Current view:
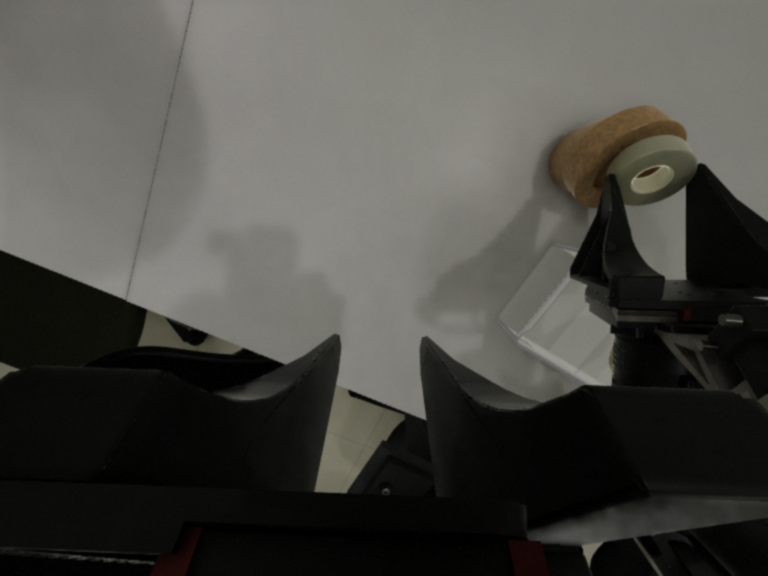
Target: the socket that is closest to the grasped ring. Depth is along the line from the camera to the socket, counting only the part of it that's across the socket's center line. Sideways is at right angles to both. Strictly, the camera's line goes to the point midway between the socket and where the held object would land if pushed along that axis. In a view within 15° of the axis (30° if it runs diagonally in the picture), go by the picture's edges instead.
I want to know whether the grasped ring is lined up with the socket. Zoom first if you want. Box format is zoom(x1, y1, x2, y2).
zoom(570, 80, 720, 230)
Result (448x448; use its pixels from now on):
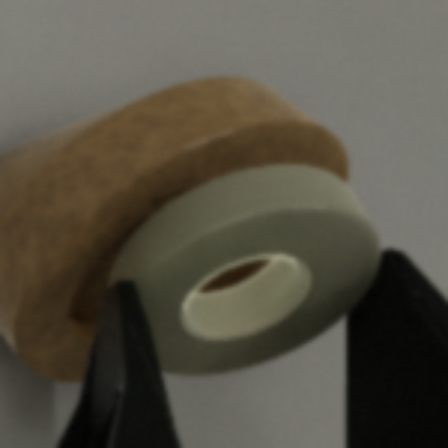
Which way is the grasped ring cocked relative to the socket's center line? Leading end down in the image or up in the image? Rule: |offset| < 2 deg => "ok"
Up
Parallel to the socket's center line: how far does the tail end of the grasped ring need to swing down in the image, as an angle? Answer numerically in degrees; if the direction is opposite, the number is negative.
-11.0
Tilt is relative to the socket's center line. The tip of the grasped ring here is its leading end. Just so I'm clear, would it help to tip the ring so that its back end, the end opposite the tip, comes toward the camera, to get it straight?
No
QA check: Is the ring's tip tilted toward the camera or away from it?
The tip is tilted 13.9° away from the camera.
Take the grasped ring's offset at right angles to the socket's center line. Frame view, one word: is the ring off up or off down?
up
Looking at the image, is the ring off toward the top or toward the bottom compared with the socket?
It's off toward the top of the image.
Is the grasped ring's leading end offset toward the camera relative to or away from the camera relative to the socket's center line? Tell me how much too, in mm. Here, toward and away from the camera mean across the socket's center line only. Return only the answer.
Toward, 8 mm
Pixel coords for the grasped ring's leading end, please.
(224, 254)
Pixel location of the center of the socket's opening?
(171, 270)
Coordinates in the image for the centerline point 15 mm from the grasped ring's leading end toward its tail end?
(240, 292)
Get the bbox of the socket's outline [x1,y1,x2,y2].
[69, 179, 282, 346]
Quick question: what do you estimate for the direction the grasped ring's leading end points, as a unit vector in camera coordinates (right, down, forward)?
[0.21, -0.82, 0.54]
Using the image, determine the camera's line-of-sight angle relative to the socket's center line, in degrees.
52.5 deg
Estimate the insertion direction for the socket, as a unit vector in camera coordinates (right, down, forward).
[-0.09, -0.81, 0.58]
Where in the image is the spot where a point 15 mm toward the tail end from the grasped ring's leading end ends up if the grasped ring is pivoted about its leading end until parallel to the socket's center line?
(261, 290)
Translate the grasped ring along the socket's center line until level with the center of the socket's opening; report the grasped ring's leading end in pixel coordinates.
(196, 228)
